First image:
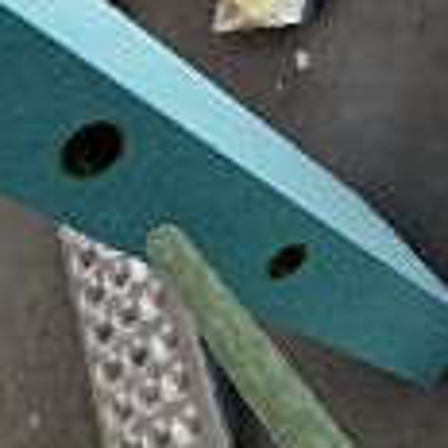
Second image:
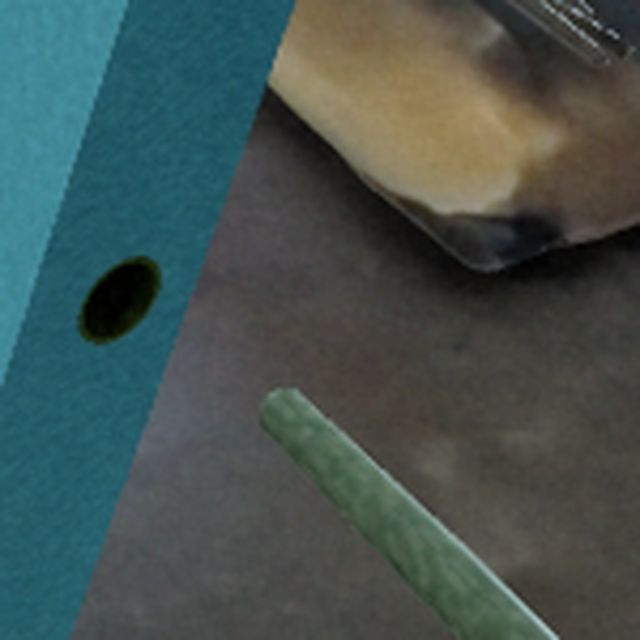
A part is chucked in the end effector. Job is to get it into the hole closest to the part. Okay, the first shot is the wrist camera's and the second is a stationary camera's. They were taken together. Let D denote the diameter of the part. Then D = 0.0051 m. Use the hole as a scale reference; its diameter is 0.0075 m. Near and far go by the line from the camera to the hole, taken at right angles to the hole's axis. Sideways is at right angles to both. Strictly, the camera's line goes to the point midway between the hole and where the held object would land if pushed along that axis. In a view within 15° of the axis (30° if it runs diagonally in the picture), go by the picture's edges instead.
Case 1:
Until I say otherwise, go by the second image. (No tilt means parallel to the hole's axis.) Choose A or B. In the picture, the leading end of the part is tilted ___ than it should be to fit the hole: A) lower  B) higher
B

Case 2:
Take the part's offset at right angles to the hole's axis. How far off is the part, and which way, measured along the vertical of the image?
2.1 mm toward the top
